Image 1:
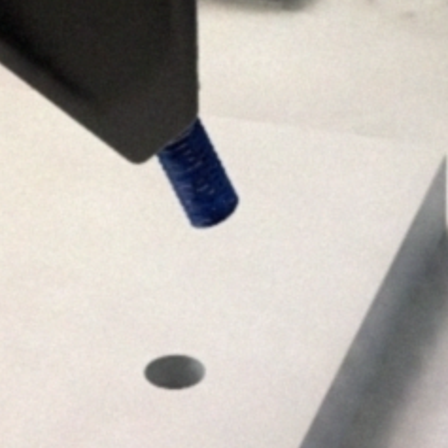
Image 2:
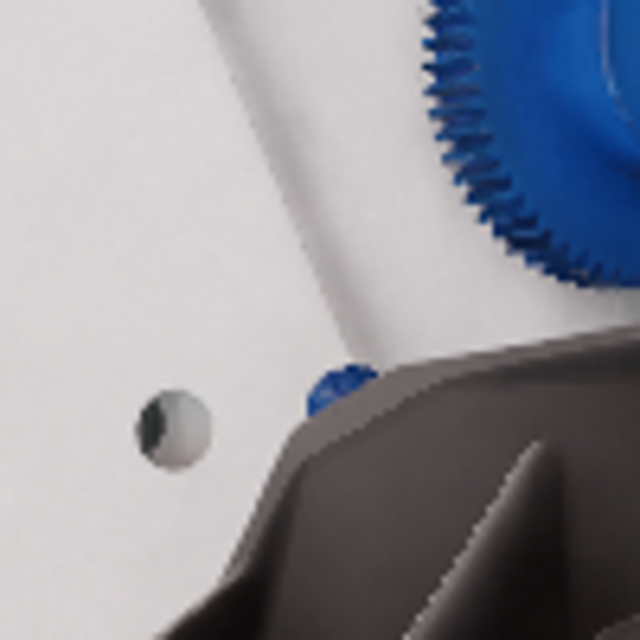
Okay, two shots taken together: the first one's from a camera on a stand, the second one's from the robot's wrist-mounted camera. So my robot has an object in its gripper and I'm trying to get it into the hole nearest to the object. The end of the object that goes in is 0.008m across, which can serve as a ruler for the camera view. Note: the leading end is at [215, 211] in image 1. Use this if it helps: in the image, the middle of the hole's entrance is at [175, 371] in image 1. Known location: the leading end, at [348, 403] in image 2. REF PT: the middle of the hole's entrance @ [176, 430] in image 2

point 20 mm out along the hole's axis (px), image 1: [171, 258]
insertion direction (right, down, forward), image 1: [0.04, 0.86, 0.52]
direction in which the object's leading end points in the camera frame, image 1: [0.40, 0.78, 0.48]
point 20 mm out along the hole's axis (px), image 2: [259, 442]
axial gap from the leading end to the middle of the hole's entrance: 28.2 mm
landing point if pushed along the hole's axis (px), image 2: [219, 392]
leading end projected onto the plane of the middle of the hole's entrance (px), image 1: [219, 372]
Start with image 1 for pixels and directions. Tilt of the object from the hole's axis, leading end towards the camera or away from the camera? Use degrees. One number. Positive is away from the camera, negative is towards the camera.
0.3
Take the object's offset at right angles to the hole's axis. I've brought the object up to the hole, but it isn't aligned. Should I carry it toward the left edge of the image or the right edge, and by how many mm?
The left edge, 6.6 mm
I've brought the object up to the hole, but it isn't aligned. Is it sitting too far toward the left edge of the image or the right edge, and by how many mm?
The right edge, 6.6 mm
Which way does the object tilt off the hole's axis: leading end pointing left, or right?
right
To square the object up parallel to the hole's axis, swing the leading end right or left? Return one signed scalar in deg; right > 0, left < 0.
-21.5
